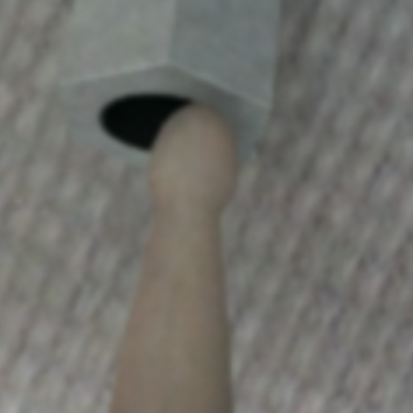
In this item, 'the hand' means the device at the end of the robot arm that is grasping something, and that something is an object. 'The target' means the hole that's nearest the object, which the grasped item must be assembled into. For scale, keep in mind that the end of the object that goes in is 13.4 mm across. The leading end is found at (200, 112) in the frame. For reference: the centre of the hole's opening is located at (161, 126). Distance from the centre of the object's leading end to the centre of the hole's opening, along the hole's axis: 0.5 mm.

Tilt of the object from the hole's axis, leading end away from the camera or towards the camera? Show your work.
If it were straight, the object would be seen about 61° from end-on
It's seen about 47° from end-on
Its tail end leans 61 - 47 = 14° towards the camera, so its leading end points away from the camera
Answer: Away
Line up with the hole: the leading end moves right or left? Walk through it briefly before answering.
Leading end at (200, 112), hole at (161, 126)
Gap along the axis ≈ 0.5 mm
Pushed straight in, it lands at (200, 109)
Its miss has a component of 36.5 px right
Scale that way ≈ 6.34 px/mm
Offset = 36.5 / 6.34 = 5.8 mm
Answer: Left
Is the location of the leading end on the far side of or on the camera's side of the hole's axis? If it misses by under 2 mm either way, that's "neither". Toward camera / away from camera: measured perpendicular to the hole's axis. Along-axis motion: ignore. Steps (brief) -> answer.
Leading end at (200, 112), hole at (161, 126)
Gap along the axis ≈ 0.5 mm
Pushed straight in, it lands at (200, 109)
Its miss has a component of 20.2 px towards the camera
Scale that way ≈ 3.11 px/mm
Offset = 20.2 / 3.11 = 6.5 mm
Answer: Camera's side
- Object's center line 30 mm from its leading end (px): (183, 279)
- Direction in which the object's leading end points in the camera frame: [0.13, -0.83, 0.53]
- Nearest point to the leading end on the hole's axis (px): (161, 128)
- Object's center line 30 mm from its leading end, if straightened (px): (178, 299)
